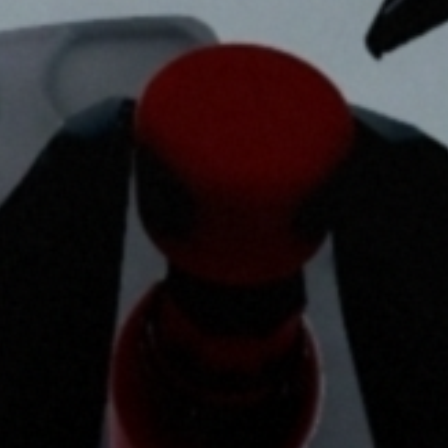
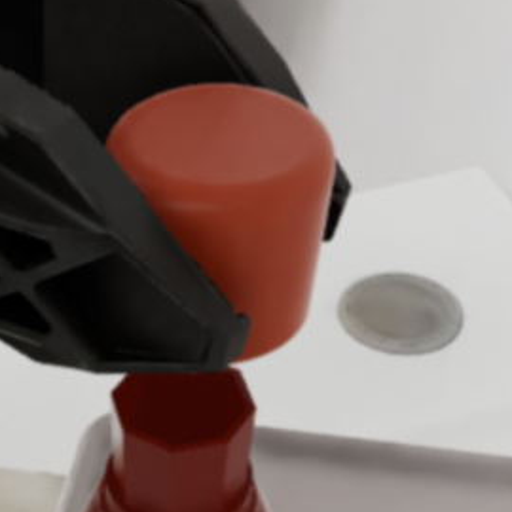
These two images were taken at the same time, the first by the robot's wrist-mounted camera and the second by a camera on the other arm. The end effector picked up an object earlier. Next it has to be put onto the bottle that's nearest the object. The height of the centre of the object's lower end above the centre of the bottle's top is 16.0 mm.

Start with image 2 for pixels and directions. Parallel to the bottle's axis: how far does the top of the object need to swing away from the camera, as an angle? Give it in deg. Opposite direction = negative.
-1
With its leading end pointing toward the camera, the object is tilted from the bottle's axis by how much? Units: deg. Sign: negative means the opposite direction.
1
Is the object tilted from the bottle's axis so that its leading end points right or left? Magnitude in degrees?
0°
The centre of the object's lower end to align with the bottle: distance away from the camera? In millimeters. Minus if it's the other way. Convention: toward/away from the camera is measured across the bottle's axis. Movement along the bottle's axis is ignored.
-1
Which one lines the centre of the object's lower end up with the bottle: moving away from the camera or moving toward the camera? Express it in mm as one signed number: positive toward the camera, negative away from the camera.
1
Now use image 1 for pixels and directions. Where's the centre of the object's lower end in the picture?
(233, 198)
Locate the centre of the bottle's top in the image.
(235, 269)
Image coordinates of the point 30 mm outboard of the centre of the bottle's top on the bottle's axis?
(259, 148)
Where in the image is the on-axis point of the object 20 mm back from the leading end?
(246, 106)
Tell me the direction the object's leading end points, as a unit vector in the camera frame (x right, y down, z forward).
[-0.04, 0.75, 0.66]
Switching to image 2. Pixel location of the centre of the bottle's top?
(183, 400)
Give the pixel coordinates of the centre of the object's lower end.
(208, 301)
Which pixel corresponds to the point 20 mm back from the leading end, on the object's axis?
(220, 136)
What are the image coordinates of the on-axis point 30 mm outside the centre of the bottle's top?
(193, 196)
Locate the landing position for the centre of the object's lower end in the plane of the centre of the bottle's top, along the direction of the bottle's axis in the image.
(201, 398)
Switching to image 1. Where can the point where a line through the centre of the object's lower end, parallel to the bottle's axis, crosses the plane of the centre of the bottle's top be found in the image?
(223, 257)
